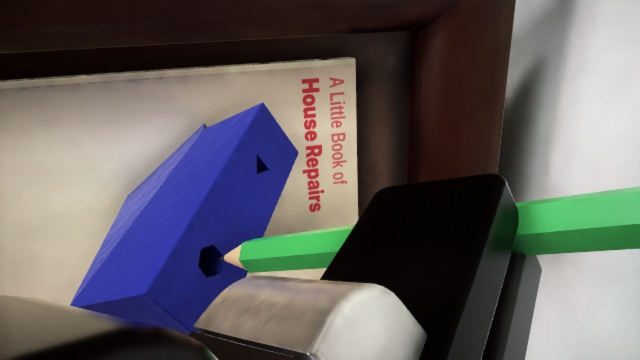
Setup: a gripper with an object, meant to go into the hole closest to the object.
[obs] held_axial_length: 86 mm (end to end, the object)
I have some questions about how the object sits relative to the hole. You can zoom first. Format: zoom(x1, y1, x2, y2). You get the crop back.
zoom(140, 150, 340, 350)
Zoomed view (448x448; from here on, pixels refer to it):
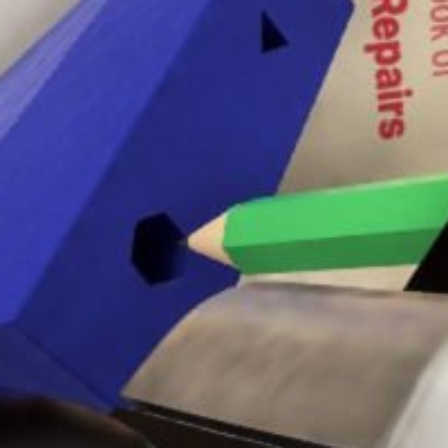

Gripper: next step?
Tilt the object's rear end 5° up in the image and 8° away from the camera, pivoting on its leading end. Shift the object 1.8 mm away from the camera. Then push it straight in.
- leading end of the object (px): (180, 243)
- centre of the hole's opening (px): (160, 250)
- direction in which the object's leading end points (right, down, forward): [-0.77, 0.18, 0.61]
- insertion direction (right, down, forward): [-0.84, 0.26, 0.48]
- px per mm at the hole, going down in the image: 9.0
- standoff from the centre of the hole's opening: 4.9 mm
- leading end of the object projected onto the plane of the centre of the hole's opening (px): (147, 250)
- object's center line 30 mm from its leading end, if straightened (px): (414, 189)
